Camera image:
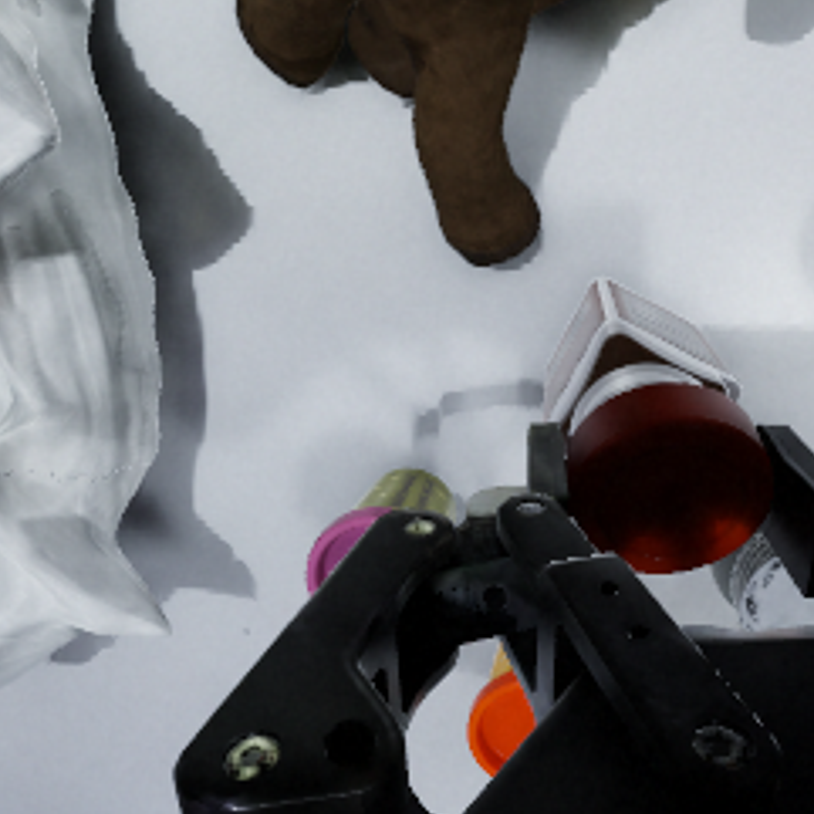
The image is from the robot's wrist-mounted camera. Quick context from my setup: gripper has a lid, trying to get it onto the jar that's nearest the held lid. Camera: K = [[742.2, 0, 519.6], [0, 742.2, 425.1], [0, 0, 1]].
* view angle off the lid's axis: 40 degrees
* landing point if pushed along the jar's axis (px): (655, 451)
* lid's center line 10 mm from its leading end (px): (667, 493)
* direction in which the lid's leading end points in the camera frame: [-0.02, -0.59, 0.81]
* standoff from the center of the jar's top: 7.7 mm
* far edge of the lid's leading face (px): (679, 531)
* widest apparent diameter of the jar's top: 164 px
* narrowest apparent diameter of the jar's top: 148 px
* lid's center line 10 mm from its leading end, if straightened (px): (665, 482)
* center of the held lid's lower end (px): (659, 464)
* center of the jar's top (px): (651, 458)
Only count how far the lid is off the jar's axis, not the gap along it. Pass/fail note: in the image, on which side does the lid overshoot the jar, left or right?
Right
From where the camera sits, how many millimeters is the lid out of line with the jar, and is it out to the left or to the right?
1.5 mm, to the right
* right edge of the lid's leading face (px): (758, 438)
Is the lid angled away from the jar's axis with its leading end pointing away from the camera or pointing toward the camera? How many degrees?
toward, 16 degrees
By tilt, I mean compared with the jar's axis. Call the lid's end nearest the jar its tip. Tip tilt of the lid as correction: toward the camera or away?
As correction, the tip should be tilted 16° away from the camera.
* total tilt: 16 degrees
